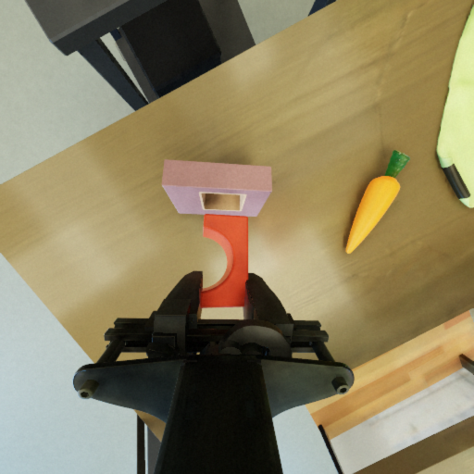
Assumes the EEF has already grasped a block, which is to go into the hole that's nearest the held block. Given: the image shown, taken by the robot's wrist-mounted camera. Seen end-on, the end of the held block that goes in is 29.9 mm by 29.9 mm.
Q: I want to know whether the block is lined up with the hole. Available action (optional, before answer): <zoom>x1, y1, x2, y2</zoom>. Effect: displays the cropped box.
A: <zoom>120, 90, 380, 350</zoom>
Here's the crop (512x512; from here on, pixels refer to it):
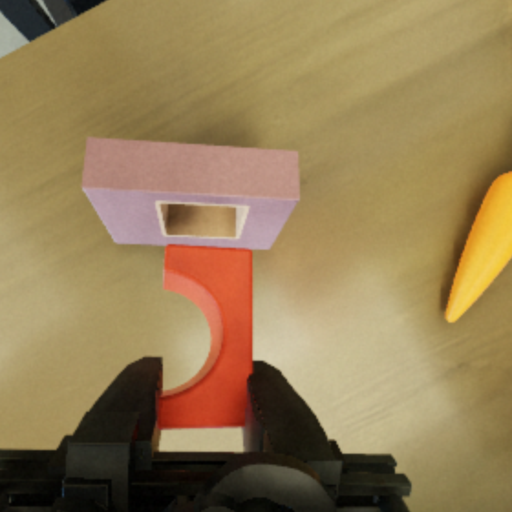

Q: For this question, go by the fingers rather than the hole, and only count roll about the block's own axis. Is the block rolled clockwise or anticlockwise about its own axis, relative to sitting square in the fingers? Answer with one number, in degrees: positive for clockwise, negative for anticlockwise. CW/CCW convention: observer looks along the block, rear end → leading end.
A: 7

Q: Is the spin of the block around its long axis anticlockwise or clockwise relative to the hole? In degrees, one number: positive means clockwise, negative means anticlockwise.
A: 6

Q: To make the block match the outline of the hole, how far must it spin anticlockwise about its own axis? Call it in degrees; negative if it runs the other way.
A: 6

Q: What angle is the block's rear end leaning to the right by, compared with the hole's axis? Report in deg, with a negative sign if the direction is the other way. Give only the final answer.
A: 1

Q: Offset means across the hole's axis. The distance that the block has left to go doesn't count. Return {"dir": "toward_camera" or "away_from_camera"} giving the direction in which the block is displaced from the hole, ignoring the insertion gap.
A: {"dir": "toward_camera"}

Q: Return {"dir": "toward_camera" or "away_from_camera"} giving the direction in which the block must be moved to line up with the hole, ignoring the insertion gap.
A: {"dir": "away_from_camera"}

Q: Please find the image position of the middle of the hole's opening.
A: x=202, y=222

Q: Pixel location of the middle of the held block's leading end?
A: x=204, y=258

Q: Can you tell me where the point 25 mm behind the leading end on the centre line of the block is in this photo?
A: x=204, y=324

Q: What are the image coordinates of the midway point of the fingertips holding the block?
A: x=204, y=390

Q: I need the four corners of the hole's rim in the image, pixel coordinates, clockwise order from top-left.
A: x=159, y=202, x=245, y=207, x=236, y=237, x=166, y=234

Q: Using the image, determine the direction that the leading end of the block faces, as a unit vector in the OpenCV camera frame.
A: [0.00, -0.98, 0.21]

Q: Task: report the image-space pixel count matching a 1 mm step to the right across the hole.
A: 2.3

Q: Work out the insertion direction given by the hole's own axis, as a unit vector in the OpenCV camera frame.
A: [0.01, -0.97, 0.23]

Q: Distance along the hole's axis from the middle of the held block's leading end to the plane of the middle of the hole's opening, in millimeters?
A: 24 mm

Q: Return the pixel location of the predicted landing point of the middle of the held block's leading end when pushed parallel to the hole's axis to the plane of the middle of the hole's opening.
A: x=206, y=200

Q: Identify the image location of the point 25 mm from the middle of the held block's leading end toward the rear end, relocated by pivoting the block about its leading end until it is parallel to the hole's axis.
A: x=202, y=324
